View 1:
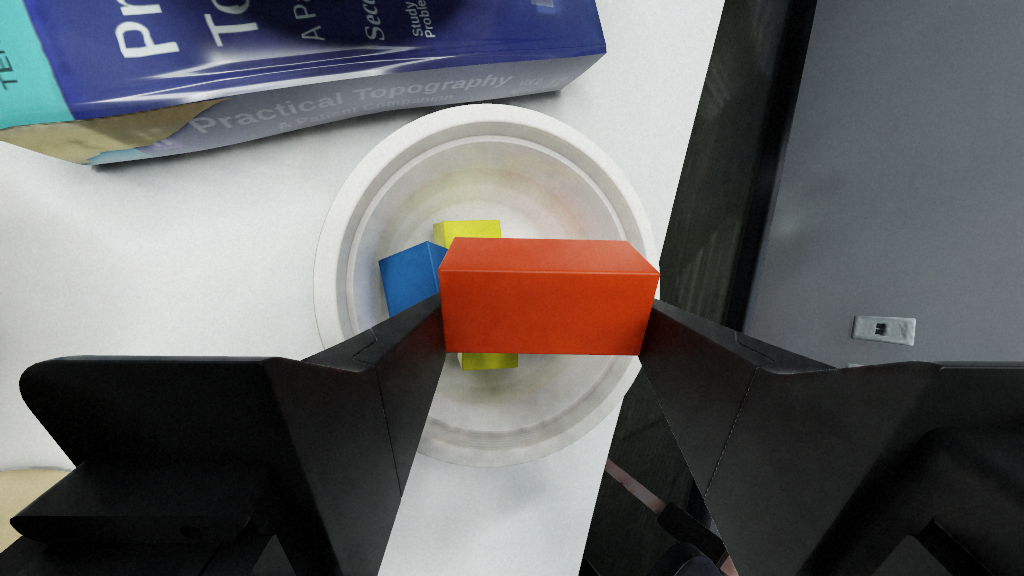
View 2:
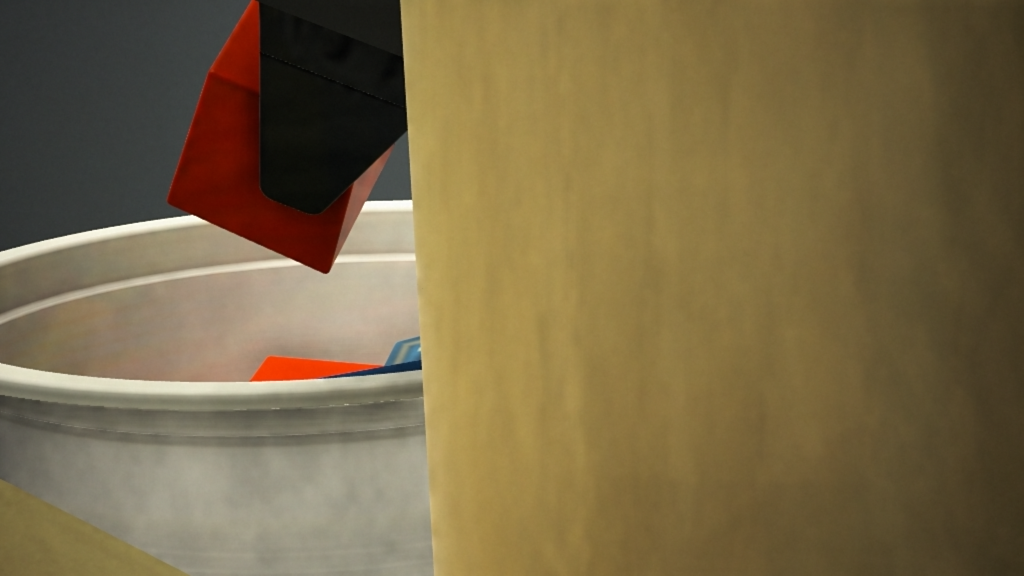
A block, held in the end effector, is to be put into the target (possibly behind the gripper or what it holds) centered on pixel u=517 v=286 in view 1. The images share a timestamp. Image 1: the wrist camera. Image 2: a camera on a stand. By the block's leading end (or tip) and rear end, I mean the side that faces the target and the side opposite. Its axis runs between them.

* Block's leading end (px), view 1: (538, 277)
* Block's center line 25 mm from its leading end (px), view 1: (544, 315)
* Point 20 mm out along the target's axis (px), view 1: (536, 286)
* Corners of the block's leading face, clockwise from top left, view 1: (453, 236), (628, 239), (613, 314), (458, 311)
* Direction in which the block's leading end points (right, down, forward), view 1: [0.00, -0.48, 0.88]
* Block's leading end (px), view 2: (293, 154)
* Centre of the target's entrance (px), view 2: (321, 287)
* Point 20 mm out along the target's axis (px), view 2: (314, 175)
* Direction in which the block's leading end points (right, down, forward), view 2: [-0.34, 0.75, 0.56]
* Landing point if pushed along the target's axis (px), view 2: (301, 288)
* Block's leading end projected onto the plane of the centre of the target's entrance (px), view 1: (515, 278)
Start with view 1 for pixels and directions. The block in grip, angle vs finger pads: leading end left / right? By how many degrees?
0°
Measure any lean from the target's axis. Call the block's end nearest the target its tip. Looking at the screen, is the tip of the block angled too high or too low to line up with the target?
Too high
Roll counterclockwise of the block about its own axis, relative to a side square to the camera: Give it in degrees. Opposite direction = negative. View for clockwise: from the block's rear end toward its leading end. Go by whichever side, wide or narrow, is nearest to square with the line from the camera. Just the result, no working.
-12
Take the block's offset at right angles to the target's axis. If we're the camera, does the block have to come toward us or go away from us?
away from us
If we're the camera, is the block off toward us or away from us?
toward us
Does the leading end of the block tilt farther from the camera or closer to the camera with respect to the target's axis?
Farther
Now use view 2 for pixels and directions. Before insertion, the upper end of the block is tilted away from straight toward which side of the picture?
Right
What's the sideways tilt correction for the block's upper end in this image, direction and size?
Left, 21°
